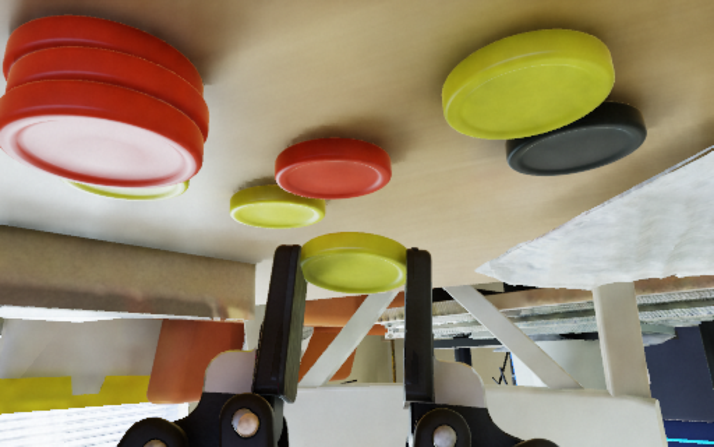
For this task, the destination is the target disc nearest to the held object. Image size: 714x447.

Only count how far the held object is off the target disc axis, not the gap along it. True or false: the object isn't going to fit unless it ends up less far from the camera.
True

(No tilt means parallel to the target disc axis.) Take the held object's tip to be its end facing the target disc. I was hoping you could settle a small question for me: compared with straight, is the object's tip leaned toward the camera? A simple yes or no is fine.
No

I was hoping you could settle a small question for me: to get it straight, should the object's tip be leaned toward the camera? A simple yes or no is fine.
Yes

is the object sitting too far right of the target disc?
yes

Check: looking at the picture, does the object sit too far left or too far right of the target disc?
Too far right

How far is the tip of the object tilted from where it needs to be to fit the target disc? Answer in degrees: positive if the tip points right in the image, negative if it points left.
+5°

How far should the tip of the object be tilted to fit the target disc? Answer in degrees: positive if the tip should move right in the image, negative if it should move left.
-5°
